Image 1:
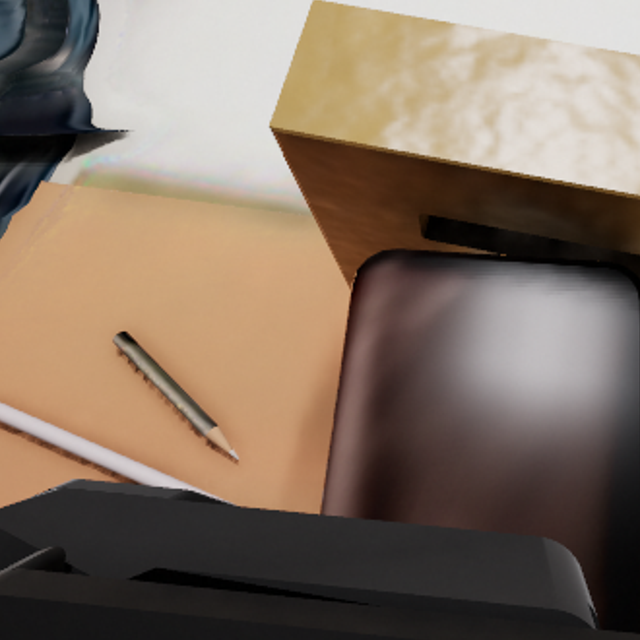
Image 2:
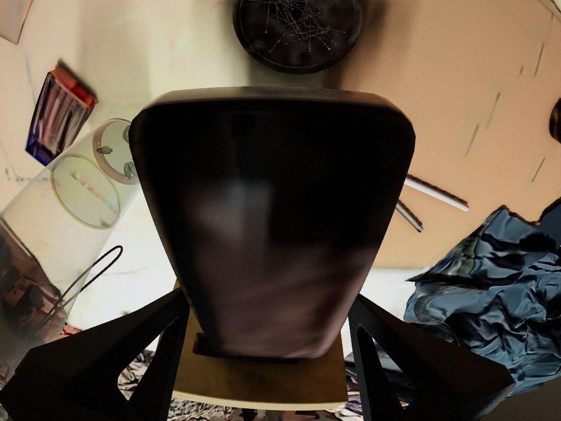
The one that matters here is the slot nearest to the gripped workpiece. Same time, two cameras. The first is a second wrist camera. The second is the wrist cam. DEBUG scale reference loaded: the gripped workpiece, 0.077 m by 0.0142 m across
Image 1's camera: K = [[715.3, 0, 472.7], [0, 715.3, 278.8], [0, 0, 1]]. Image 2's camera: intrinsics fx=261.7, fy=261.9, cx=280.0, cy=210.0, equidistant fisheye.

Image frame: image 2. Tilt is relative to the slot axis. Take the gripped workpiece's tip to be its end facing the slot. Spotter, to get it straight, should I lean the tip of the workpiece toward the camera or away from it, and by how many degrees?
Toward the camera, 2°

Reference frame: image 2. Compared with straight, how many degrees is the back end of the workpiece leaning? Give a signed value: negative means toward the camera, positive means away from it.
-2°

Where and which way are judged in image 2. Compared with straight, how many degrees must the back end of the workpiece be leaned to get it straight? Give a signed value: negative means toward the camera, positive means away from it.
+2°

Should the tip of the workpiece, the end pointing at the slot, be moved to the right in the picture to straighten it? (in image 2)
No

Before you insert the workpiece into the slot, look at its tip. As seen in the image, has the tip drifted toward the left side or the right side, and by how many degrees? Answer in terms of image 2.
The right side, 7 degrees

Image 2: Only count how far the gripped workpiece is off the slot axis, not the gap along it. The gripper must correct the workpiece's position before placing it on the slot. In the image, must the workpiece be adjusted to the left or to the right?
To the left

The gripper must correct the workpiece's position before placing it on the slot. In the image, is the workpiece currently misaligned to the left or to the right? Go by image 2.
To the right

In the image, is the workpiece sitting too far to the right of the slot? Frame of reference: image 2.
Yes
